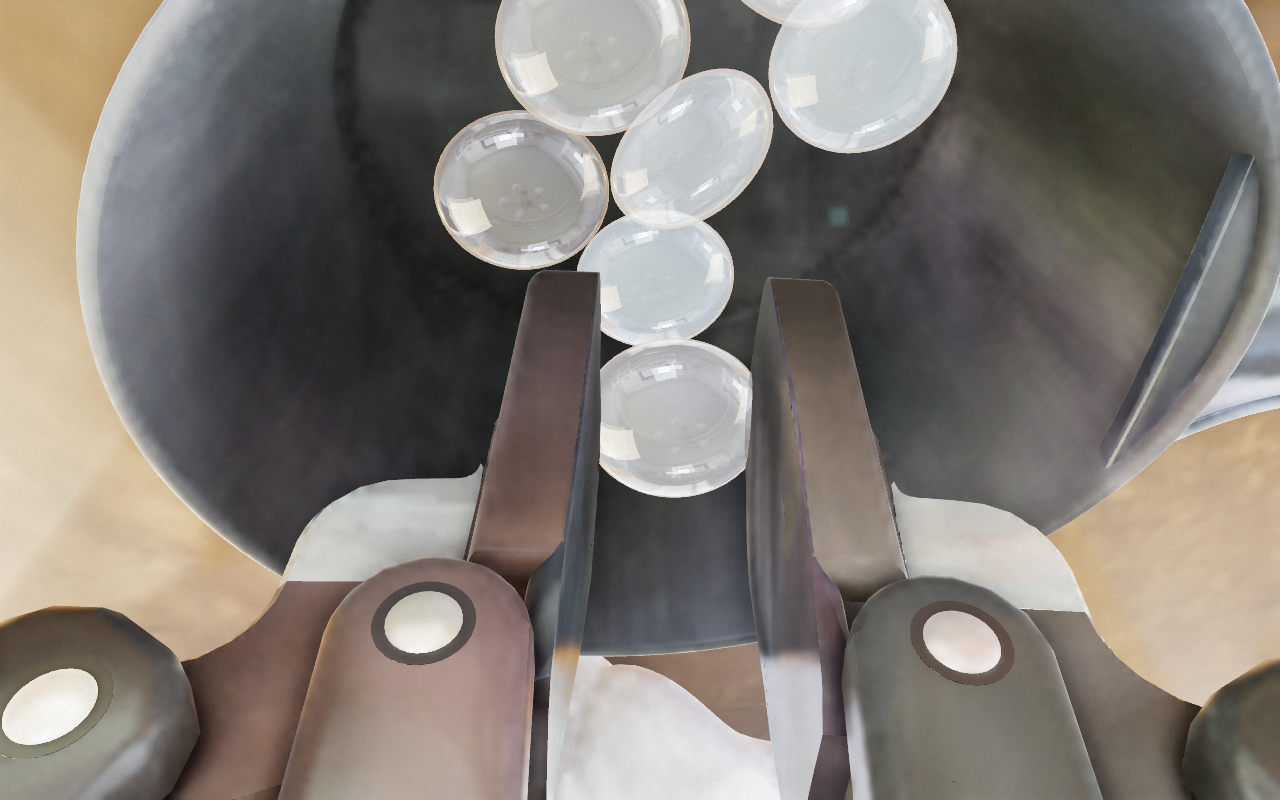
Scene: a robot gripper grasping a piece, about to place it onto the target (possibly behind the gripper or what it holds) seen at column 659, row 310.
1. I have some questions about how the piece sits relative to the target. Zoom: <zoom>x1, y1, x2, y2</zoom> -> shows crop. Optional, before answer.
<zoom>530, 240, 840, 550</zoom>
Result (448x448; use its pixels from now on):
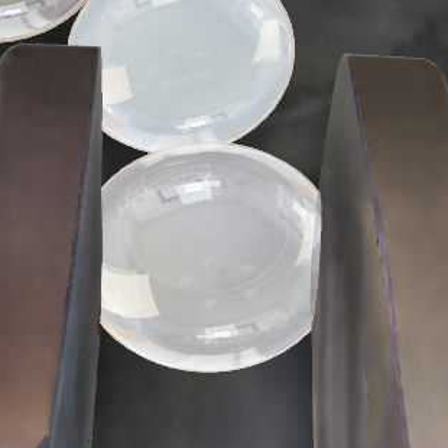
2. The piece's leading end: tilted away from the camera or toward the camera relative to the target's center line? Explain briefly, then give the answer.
Leading end at [207, 231]
10 mm back along its center line: [208, 320]
If it were straight, that would be at [223, 335]
The difference has a component of 14.7 px toward the camera
At about 9.28 px/mm, that's 14.7 / 9.28 = 1.6 mm
Its tail end leans asin(1.6 / 10) = 9° that way, so its leading end points away from the camera
=> away
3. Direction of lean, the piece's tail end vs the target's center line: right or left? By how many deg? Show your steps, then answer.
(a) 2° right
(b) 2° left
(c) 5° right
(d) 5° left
Leading end at [207, 231]
10 mm back along its center line: [208, 320]
If it were straight, that would be at [223, 335]
The difference has a component of 12.8 px left
At about 14.56 px/mm, that's 12.8 / 14.56 = 0.9 mm
Its tail end leans asin(0.9 / 10) = 5° that way, so its leading end points right
=> d
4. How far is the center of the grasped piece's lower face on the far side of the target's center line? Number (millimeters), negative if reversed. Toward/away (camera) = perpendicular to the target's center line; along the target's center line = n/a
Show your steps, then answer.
Leading end at [207, 231], target at [187, 101]
Gap along the axis ≈ 14.5 mm
Pushed straight on, it lands at [188, 102]
Its miss has a component of 1.2 px away from the camera
Scale that way ≈ 9.3 px/mm
Offset = 1.2 / 9.3 = 0.1 mm
=> 0.1
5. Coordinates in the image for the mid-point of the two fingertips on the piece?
[214, 174]
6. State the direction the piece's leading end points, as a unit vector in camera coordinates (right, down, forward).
[0.02, -0.61, 0.79]
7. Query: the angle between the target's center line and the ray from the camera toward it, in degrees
41
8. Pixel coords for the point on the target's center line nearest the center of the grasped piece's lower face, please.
[207, 230]
